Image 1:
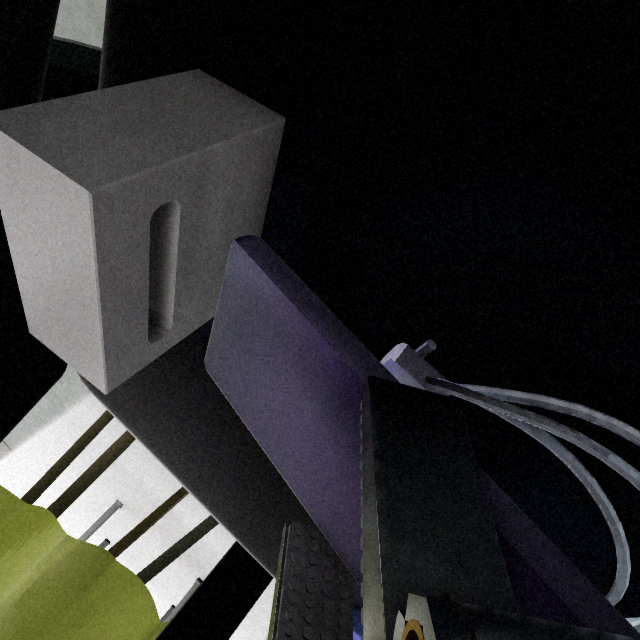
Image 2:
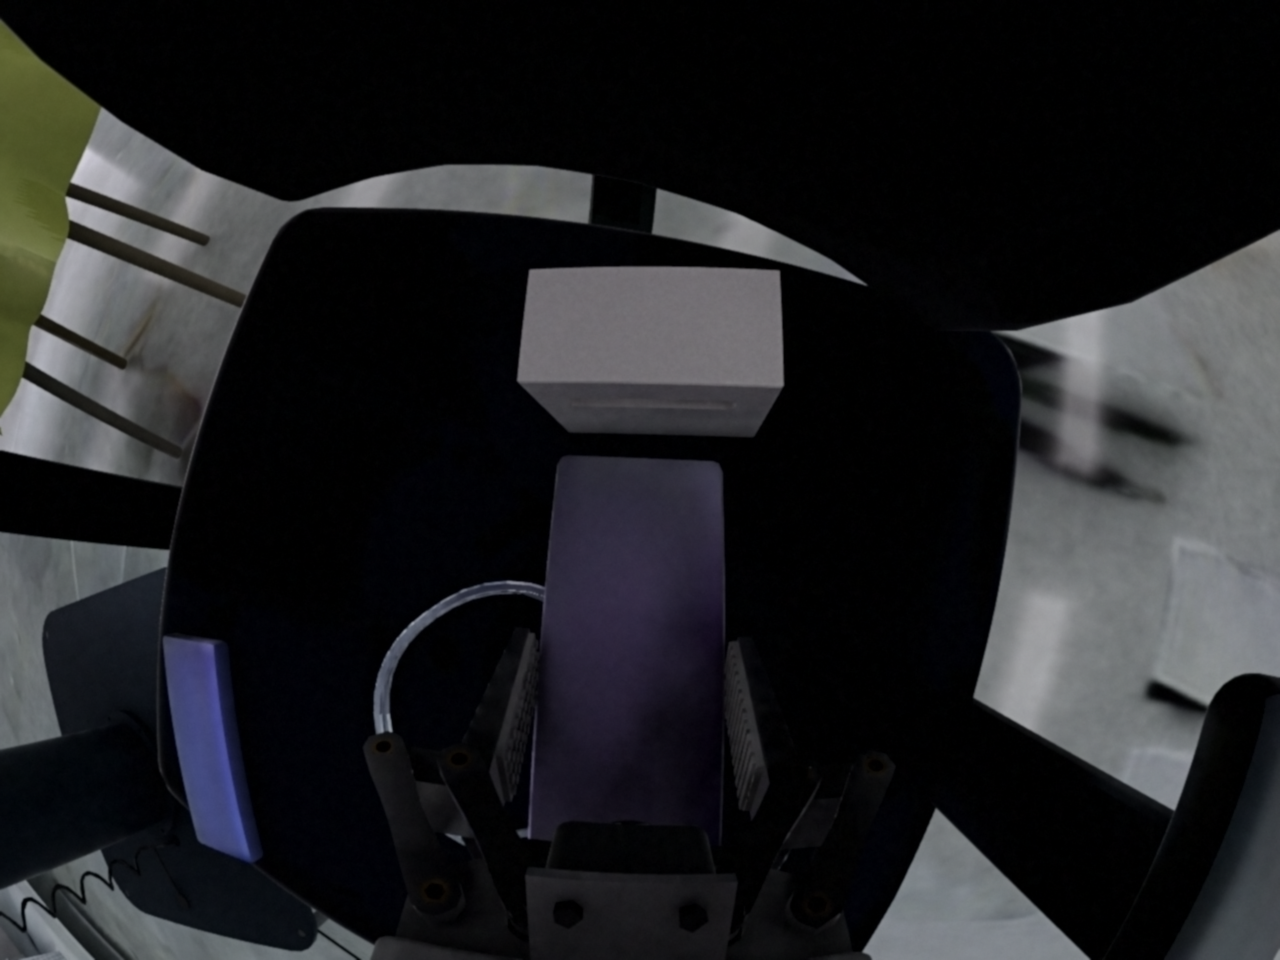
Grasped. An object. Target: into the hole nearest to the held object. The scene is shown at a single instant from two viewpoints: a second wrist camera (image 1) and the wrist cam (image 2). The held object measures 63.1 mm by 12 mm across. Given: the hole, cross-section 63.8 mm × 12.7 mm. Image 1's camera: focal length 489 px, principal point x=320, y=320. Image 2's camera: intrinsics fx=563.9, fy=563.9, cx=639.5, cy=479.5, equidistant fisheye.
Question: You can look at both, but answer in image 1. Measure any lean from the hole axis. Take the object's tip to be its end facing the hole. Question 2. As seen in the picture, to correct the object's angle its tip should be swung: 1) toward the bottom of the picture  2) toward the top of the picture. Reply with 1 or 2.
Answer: 1
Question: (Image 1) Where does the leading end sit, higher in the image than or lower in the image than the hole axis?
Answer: higher
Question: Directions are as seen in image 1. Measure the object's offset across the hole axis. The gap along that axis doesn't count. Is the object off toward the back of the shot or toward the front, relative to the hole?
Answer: Toward the back
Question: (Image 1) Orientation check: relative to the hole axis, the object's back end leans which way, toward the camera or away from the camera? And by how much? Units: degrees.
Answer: toward, 13.2°
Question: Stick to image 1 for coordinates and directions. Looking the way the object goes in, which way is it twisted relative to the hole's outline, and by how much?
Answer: Clockwise, 5.4°
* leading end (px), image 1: x=226, y=303
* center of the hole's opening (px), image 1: x=162, y=279
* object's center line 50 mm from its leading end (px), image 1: x=308, y=404
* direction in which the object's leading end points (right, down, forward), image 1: [-0.60, -0.65, 0.46]
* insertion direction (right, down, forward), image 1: [-0.81, -0.54, 0.23]
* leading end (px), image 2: x=640, y=461
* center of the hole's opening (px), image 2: x=650, y=403
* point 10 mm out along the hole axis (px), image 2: x=649, y=429
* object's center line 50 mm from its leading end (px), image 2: x=635, y=587
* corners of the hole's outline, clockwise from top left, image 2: x=562, y=397, x=737, y=401, x=734, y=409, x=569, y=406
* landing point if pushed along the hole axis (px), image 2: x=642, y=410
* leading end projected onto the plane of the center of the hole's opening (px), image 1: x=184, y=274
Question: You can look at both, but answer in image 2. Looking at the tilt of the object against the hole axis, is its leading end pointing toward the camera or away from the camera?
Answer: away
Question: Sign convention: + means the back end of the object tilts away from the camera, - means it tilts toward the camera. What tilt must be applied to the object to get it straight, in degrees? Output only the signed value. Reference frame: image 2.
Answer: +18.6
